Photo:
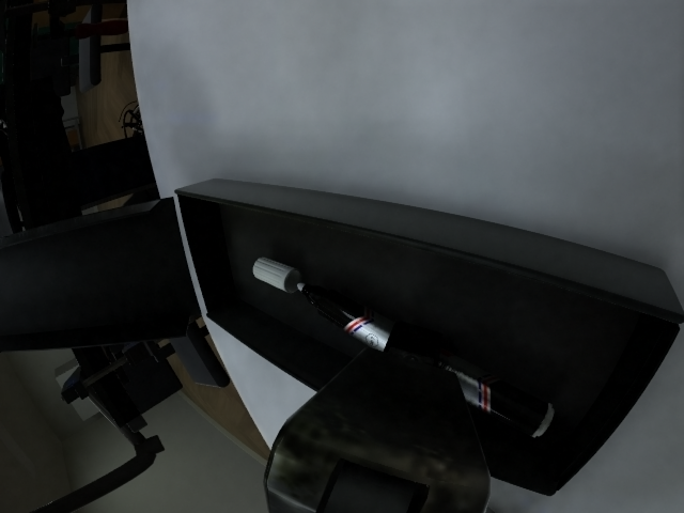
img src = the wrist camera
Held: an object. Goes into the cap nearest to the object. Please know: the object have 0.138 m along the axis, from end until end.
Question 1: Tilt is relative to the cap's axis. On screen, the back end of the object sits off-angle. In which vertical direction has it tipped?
Down

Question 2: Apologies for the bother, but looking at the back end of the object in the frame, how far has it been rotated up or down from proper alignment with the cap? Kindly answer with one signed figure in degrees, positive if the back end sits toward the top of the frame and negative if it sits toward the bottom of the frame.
-8°

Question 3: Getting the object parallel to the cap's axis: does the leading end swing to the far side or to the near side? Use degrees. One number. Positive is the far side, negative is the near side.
4

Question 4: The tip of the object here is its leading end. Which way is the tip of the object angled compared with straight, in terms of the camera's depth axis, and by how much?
Toward the camera, 4°

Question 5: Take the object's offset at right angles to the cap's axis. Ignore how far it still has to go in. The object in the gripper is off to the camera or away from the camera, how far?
Away from the camera, 1.6 mm.

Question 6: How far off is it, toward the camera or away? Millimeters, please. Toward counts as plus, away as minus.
-1.6 mm
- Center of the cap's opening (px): (293, 281)
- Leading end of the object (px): (297, 284)
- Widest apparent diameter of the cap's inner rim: 22 px
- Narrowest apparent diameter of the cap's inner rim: 14 px
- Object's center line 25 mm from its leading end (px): (333, 305)
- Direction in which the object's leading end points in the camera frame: [-0.77, -0.38, 0.51]
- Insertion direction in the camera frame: [-0.79, -0.23, 0.56]
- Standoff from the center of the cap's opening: 2.3 mm
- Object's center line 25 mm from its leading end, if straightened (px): (334, 298)
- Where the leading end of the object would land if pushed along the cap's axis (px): (294, 283)
